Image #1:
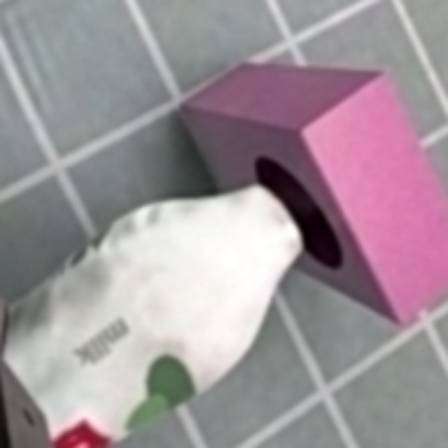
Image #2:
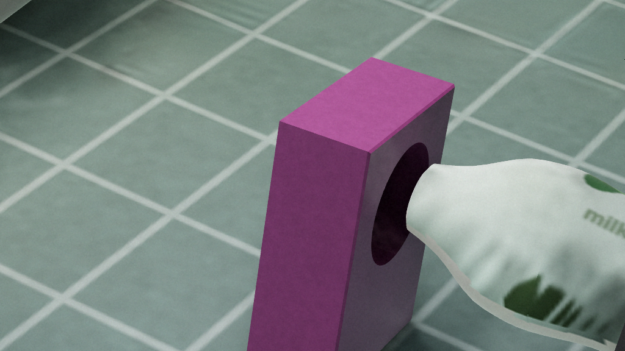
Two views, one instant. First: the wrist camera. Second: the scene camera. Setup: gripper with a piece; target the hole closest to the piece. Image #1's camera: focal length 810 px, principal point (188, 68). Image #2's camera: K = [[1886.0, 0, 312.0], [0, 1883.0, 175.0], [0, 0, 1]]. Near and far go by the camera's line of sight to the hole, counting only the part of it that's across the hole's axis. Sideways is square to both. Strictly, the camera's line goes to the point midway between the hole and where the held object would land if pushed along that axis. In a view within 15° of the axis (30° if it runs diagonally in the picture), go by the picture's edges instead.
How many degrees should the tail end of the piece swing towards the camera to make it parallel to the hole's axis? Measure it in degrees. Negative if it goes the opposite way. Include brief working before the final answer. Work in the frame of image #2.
If it were straight, the piece would be seen about 73° from end-on
It's seen about 75° from end-on
Its tail end leans 75 - 73 = 2° away from the camera, so its leading end points towards the camera
Answer: 2

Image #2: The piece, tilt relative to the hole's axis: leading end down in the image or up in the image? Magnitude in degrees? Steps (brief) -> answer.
Leading end at (419, 196)
30 mm back along its center line: (536, 243)
If it were straight, that would be at (536, 237)
The difference has a component of 5.9 px down in the image
At about 4.33 px/mm, that's 5.9 / 4.33 = 1.4 mm
Its tail end leans asin(1.4 / 30) = 3° that way, so its leading end points up in the image
Answer: up, 3°

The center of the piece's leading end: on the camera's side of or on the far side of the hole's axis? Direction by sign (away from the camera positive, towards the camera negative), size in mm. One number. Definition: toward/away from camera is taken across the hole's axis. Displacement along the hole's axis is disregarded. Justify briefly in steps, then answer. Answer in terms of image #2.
Image #2: leading end at (419, 196), hole at (400, 204)
Image #1: leading end at (280, 215), hole at (296, 212)
Let g be the gap along the axis, d the offset away from image #2's camera, and s the offset downward in image #2
s ≈ -3.3 mm
In image #2 it looks 3.5 mm out along the axis: 0.95 g + 0.31 d = 3.5
In image #1 it looks -1.6 mm across the axis (down is positive): 0.57 d - 0.82 s = -1.6
Solving: g = 6.1 mm, d = -7.6 mm
Answer: -7.6
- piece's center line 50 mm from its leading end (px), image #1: (88, 354)
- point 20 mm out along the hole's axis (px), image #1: (228, 263)
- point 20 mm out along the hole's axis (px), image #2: (476, 231)
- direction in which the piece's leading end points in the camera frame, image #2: [-0.88, -0.36, 0.31]
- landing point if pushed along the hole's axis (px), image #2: (396, 187)
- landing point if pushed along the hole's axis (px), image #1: (301, 200)

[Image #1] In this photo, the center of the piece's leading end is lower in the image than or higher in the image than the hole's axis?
higher

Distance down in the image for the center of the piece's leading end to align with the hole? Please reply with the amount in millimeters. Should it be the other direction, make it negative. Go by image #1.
1.6

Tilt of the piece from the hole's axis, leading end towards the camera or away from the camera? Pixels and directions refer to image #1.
towards

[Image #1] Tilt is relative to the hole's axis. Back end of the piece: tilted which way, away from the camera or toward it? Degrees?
Away from the camera, 4°
